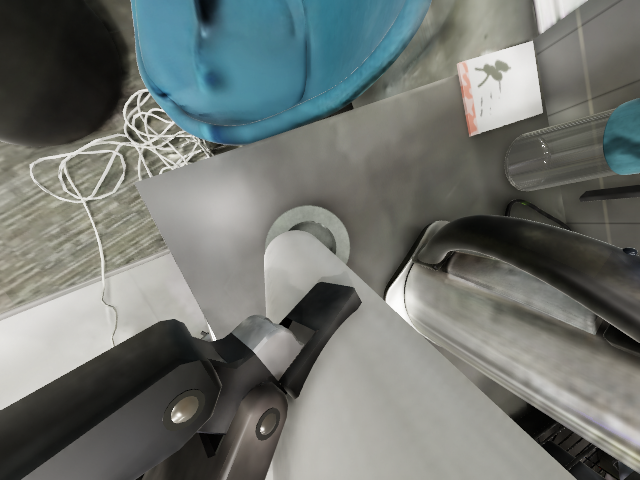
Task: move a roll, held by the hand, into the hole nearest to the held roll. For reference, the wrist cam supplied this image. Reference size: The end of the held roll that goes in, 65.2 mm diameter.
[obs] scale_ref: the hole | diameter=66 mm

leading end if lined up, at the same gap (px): (312, 251)
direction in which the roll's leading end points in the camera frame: [-0.28, -0.25, 0.93]
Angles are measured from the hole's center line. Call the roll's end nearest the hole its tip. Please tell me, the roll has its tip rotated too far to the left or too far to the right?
Too far to the left.
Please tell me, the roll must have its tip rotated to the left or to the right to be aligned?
To the right.
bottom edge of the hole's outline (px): (309, 276)
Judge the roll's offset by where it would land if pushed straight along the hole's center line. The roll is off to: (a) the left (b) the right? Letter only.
a
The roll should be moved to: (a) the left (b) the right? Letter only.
b
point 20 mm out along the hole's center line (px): (312, 251)
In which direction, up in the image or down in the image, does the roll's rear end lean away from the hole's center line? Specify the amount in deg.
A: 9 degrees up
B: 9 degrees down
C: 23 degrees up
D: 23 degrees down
B
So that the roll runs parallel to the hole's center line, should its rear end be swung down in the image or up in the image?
up
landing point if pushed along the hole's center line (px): (293, 256)
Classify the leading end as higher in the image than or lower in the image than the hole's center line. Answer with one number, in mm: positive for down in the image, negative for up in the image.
8.5
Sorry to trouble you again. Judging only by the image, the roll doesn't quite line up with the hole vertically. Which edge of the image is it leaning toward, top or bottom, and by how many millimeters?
Bottom, 8.5 mm
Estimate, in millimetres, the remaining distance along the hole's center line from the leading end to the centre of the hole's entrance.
Hard to tell when looking along the axis: roughly 13 to 37 mm. A look from the side would help.
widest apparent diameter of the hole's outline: 56 px
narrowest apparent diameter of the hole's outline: 54 px
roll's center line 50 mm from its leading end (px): (304, 279)
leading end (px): (295, 259)
